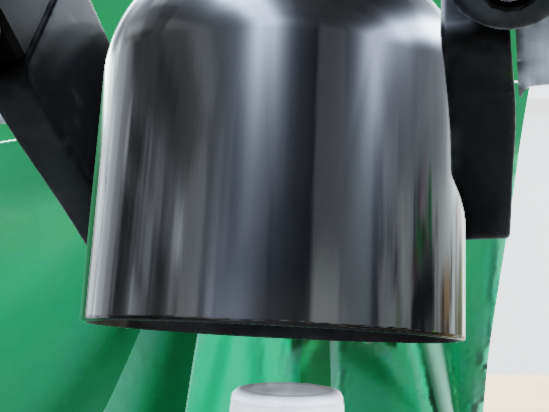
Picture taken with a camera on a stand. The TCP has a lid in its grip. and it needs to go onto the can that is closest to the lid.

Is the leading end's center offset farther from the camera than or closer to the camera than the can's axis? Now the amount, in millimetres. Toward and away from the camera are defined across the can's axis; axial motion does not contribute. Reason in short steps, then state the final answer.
Leading end at (272, 333), can at (287, 388)
Gap along the axis ≈ 7.5 mm
Pushed straight on, it lands at (271, 386)
Its miss has a component of 2.2 px farther from the camera
Scale that way ≈ 1.03 px/mm
Offset = 2.2 / 1.03 = 2.1 mm
Answer: 2.1 mm farther
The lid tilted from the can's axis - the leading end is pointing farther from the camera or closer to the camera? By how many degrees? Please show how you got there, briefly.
If it were straight, the lid would be seen about 85° from end-on
It's seen about 92° from end-on
Its upper end leans 92 - 85 = 7° farther from the camera, so its leading end points closer to the camera
Answer: 7 deg closer
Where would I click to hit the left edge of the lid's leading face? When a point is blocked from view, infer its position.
(84, 323)
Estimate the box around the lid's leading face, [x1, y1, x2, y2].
[79, 319, 465, 343]
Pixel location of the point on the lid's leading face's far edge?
(273, 338)
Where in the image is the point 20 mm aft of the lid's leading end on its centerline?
(279, 194)
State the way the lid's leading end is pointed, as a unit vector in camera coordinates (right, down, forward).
[-0.05, 0.99, -0.13]
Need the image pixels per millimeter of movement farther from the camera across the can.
1.0
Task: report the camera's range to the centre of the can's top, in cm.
11.9 cm
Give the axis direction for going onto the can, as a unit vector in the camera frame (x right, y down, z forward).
[-0.02, 1.00, -0.01]
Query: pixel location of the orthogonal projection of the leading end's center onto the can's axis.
(288, 334)
